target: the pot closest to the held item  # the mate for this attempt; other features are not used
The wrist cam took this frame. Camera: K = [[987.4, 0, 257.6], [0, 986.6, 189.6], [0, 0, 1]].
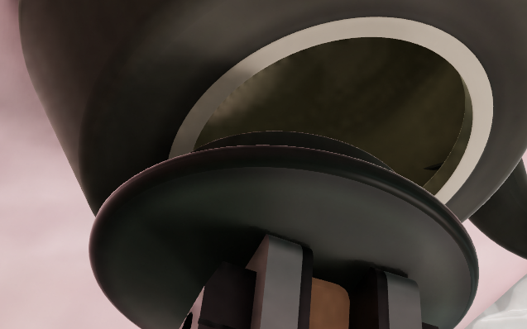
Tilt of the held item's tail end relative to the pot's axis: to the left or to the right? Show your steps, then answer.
Leading end at (287, 215)
10 mm back along its center line: (282, 266)
If it were straight, that would be at (304, 261)
The difference has a component of 22.5 px to the left
At about 6.39 px/mm, that's 22.5 / 6.39 = 3.5 mm
Its tail end leans asin(3.5 / 10) = 20° that way, so its leading end points to the right
So: left
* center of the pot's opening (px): (333, 158)
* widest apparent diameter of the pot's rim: 299 px
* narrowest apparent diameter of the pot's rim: 201 px
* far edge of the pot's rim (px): (364, 243)
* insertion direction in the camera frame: [-0.25, -0.70, 0.67]
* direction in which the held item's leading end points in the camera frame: [0.09, -0.79, 0.61]
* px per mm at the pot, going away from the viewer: 3.9
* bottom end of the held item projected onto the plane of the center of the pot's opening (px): (271, 173)
